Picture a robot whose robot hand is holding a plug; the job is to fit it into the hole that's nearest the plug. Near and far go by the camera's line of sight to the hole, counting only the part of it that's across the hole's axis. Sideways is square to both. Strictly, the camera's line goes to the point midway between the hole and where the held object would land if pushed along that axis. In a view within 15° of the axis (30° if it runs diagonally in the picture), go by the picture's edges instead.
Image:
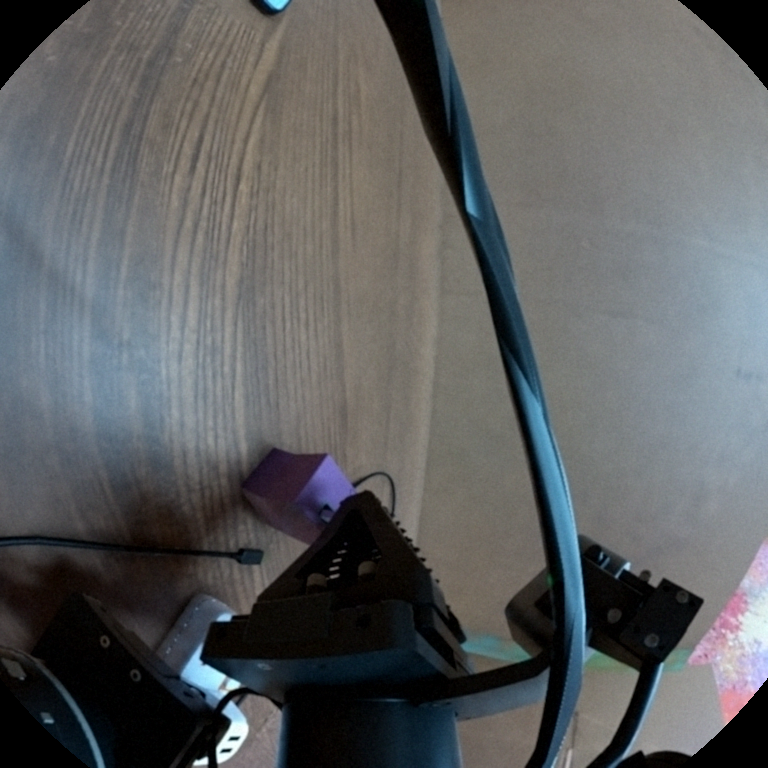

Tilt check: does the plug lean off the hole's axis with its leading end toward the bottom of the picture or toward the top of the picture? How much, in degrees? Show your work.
Leading end at (327, 517)
10 mm back along its center line: (340, 519)
If it were straight, that would be at (340, 519)
The difference has a component of 0.1 px toward the top of the picture
At about 1.78 px/mm, that's 0.1 / 1.78 = 0.1 mm
Its tail end leans asin(0.1 / 10) = 1° that way, so its leading end points toward the bottom of the picture
=> down, 1°
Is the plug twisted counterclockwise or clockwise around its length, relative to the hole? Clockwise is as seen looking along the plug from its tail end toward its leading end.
counterclockwise
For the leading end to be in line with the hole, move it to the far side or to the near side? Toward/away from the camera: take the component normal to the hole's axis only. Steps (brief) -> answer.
Leading end at (327, 517), hole at (330, 517)
Gap along the axis ≈ 1.4 mm
Pushed straight in, it lands at (326, 517)
Its miss has a component of 3.9 px to the near side
Scale that way ≈ 1.22 px/mm
Offset = 3.9 / 1.22 = 3.2 mm
=> far side
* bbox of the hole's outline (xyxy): [317, 502, 341, 532]
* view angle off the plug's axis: 46°
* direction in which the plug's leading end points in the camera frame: [-0.82, 0.16, 0.55]
